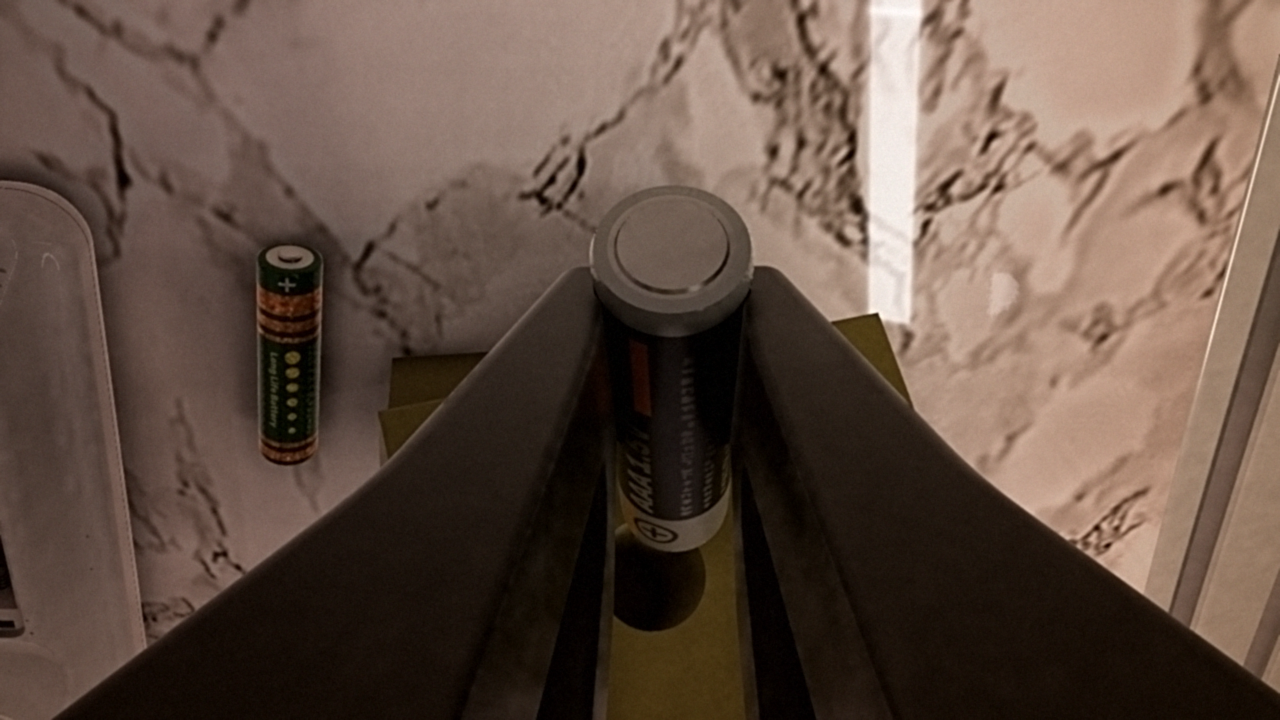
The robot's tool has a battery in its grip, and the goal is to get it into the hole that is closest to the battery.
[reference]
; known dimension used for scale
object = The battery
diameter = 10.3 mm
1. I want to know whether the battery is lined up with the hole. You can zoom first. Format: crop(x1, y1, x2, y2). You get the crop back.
crop(460, 130, 1050, 720)
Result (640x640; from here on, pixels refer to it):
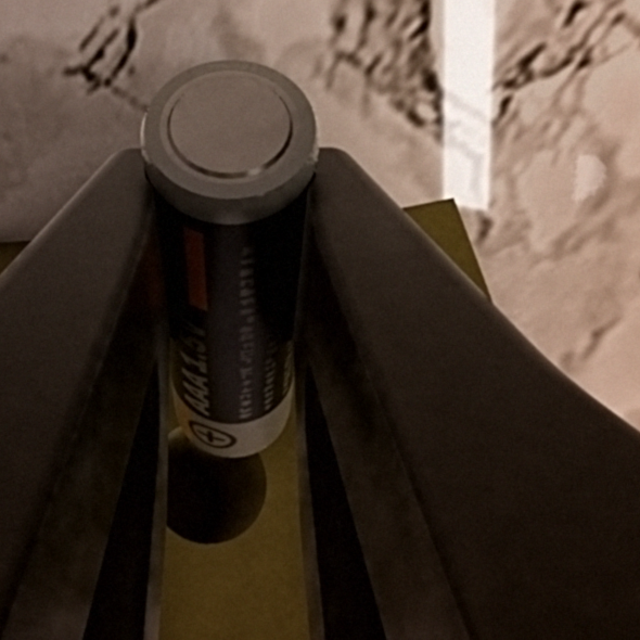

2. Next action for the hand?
Swing the battery's tail end 15° right and 10° down in the image, pivoting on its leading end. Shift the battery 3.1 mm right and 3.0 mm down in the image. Then push it straight in.

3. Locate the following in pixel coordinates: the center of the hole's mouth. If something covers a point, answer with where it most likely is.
(207, 481)

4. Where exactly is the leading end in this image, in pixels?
(232, 407)

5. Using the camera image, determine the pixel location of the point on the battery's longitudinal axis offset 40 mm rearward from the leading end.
(229, 147)

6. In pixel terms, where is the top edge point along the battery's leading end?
(231, 356)

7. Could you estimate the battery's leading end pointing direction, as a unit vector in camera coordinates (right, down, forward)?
[0.03, 0.51, 0.86]

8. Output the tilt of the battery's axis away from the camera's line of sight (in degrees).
22°

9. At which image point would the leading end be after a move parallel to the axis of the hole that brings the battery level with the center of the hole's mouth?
(179, 452)

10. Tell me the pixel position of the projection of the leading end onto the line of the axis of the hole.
(266, 442)
